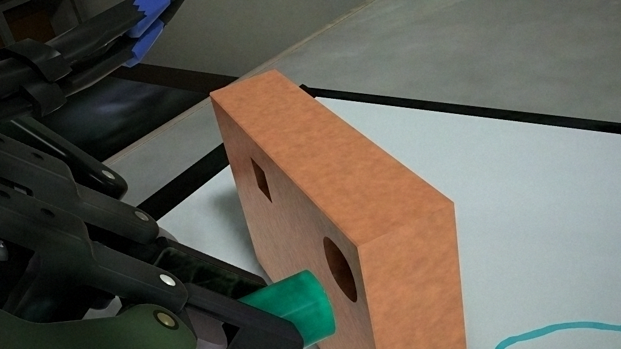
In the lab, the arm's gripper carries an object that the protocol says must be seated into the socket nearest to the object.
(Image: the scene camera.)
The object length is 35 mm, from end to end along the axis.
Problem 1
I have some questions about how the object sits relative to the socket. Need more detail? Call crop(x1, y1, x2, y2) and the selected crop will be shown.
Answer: crop(210, 159, 400, 349)
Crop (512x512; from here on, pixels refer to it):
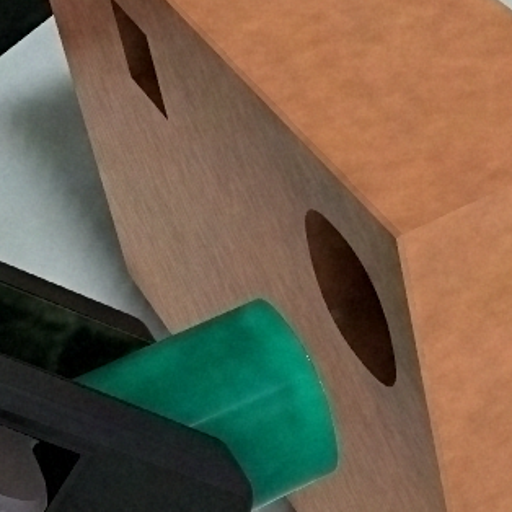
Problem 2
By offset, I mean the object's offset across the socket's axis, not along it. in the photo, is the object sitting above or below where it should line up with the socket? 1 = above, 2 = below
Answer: 2
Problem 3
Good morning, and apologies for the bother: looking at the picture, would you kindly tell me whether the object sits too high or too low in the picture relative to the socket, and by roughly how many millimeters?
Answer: Too low, by 5.8 mm
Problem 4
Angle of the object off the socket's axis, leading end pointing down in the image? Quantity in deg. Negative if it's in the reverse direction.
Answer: 1.0
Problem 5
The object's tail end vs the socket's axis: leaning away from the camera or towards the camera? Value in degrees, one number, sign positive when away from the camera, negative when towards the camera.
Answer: -0.8
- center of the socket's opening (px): (349, 297)
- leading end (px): (297, 383)
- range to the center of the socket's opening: 19.4 cm
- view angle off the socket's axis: 74.7 degrees
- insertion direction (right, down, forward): [0.89, -0.37, 0.28]
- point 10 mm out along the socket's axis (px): (265, 336)
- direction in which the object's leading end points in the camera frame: [0.89, -0.35, 0.29]
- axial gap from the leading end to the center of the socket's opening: 8.7 mm
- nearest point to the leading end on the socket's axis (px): (276, 331)
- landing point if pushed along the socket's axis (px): (370, 348)
